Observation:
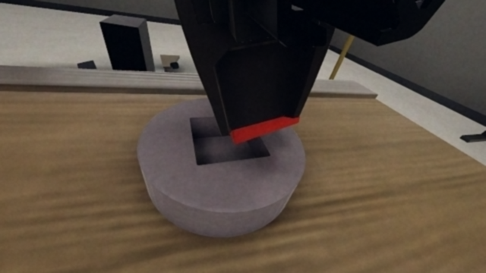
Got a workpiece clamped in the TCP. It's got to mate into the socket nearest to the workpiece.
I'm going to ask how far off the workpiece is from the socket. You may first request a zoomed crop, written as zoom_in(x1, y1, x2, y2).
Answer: zoom_in(130, 10, 360, 240)
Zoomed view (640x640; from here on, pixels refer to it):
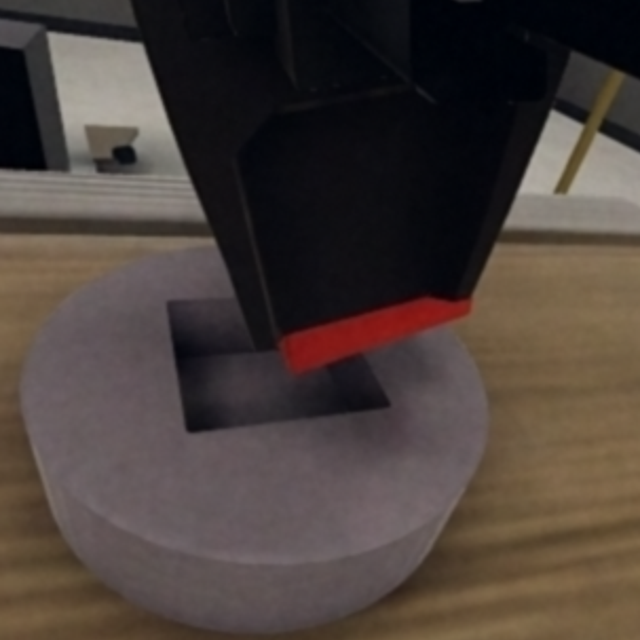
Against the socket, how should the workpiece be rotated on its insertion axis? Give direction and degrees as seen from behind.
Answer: Clockwise 4°
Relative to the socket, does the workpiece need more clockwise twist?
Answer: Yes.
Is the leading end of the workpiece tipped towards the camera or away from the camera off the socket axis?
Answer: Away
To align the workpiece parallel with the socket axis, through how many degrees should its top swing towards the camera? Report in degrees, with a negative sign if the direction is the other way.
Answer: -9
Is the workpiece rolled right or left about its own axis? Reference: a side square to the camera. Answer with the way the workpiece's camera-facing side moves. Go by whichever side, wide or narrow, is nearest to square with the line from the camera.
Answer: Right
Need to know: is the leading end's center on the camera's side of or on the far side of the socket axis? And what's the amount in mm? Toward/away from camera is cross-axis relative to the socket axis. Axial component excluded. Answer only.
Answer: 7.1 mm to the far side
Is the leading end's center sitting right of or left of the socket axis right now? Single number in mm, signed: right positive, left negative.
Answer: 10.2
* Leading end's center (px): (345, 287)
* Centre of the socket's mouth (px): (270, 349)
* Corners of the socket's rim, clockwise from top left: (165, 300), (328, 293), (393, 407), (186, 433)
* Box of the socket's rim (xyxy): [165, 293, 393, 433]
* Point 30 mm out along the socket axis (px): (294, 169)
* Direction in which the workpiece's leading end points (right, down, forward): [0.08, 0.69, 0.72]
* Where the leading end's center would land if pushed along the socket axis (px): (334, 335)
